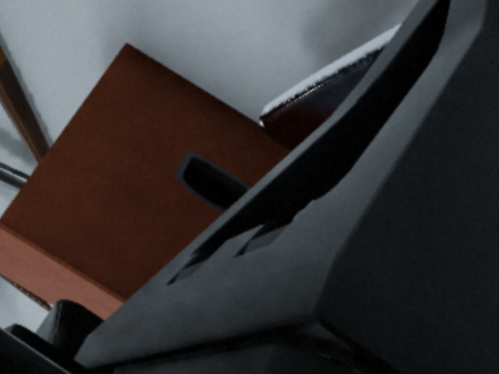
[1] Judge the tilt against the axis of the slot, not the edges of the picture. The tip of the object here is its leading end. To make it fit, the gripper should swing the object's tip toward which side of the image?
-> Right
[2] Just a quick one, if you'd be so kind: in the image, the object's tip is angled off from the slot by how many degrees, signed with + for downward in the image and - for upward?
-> -5°
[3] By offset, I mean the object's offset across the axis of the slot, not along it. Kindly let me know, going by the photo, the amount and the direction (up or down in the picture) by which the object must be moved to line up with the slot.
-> Down, 1 mm
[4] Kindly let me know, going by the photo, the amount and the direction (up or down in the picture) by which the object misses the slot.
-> Up, 1 mm
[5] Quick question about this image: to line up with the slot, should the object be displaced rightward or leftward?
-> It should be displaced leftward.
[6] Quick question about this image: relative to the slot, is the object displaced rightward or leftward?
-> It's displaced rightward.
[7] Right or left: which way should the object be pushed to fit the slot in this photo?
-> It should be pushed to the left.
